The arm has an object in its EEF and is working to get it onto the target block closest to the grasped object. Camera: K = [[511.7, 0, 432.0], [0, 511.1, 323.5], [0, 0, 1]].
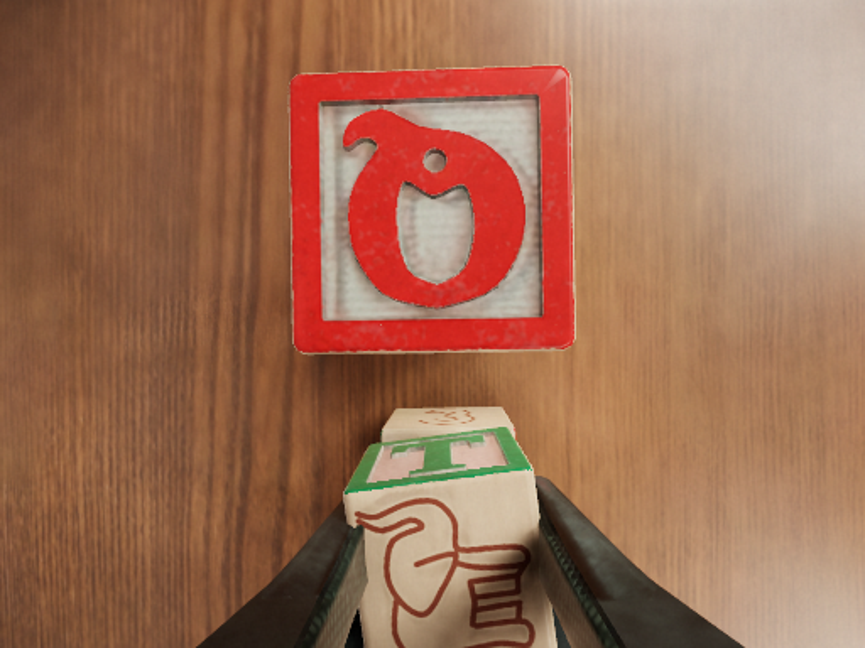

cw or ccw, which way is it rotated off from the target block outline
ccw
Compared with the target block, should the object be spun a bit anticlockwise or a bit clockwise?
clockwise
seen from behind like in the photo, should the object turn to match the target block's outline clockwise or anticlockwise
clockwise
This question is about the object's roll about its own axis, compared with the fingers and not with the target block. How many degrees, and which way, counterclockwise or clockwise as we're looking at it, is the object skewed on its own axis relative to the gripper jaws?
5 degrees counterclockwise
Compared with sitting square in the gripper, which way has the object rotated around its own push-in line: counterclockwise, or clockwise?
It has rotated counterclockwise, by 5 degrees.
